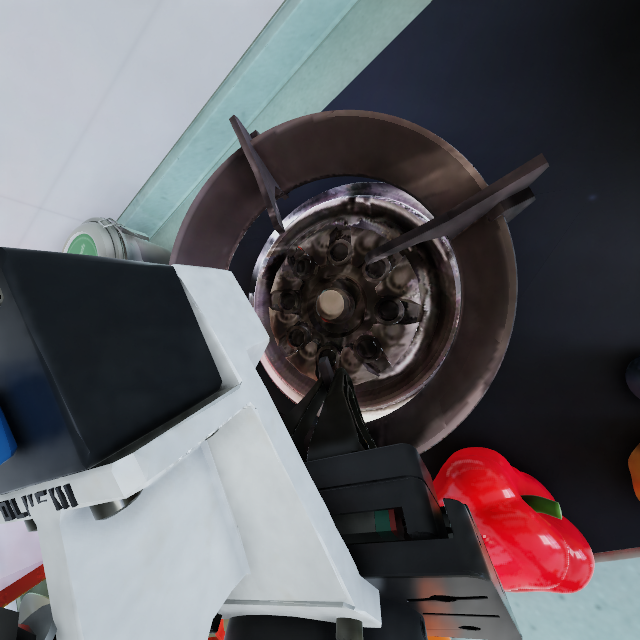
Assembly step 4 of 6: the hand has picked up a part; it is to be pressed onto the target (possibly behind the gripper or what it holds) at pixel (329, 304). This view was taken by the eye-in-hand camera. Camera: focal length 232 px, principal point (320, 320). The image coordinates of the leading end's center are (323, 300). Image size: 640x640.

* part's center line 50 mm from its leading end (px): (296, 289)
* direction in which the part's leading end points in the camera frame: [0.36, 0.06, 0.93]
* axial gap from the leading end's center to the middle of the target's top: 9.7 mm
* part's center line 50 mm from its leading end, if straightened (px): (293, 292)
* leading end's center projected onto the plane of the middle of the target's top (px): (327, 301)
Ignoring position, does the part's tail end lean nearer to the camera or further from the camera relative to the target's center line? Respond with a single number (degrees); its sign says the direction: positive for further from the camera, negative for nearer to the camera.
-1.8
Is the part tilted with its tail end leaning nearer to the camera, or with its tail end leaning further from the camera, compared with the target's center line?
nearer
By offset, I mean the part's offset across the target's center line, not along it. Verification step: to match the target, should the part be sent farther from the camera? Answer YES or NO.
NO
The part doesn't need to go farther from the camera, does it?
No, it doesn't.
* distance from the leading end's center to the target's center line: 3.9 mm
